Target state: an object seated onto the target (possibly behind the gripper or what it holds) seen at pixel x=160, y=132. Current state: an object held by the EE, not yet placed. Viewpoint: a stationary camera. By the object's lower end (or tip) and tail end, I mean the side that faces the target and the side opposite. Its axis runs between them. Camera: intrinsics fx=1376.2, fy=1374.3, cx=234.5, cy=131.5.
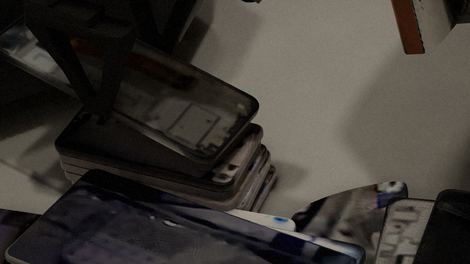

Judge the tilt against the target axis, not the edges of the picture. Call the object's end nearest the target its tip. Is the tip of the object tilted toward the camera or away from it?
away

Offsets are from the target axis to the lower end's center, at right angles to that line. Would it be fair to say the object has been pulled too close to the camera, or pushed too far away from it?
pushed

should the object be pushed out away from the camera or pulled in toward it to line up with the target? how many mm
pulled in toward the camera, 10 mm

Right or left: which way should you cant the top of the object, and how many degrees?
Left, 16 degrees

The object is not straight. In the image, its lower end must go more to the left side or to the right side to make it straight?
right

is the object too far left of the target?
yes
